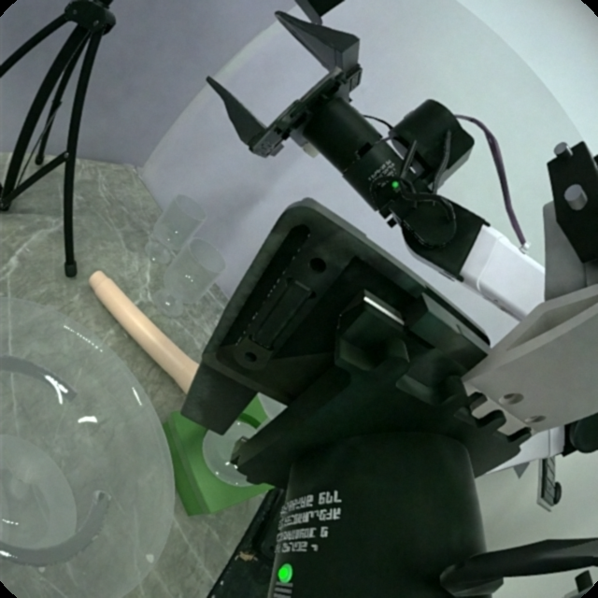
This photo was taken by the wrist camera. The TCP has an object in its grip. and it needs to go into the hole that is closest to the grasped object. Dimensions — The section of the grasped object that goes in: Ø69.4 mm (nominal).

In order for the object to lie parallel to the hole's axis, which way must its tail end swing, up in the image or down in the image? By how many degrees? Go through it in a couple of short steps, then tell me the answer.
Leading end at (237, 453)
50 mm back along its center line: (258, 433)
If it were straight, that would be at (256, 441)
The difference has a component of 8.2 px up in the image
At about 1.11 px/mm, that's 8.2 / 1.11 = 7.4 mm
Its tail end leans asin(7.4 / 50) = 9° that way, so its leading end points down in the image
Final answer: Down, 9 degrees
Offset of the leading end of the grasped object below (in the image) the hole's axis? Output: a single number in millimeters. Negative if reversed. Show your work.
Leading end at (237, 453), hole at (238, 444)
Gap along the axis ≈ 8.2 mm
Pushed straight in, it lands at (234, 454)
Its miss has a component of 11.2 px down in the image
Scale that way ≈ 0.93 px/mm
Offset = 11.2 / 0.93 = 12.0 mm
Final answer: 12.0
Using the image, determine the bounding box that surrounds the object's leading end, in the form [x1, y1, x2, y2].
[202, 422, 269, 486]
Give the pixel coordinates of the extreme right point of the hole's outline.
(271, 450)
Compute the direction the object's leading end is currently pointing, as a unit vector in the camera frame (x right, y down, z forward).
[-0.51, 0.72, 0.48]
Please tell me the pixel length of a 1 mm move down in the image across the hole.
0.9
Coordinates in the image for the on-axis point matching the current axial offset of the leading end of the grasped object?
(241, 442)
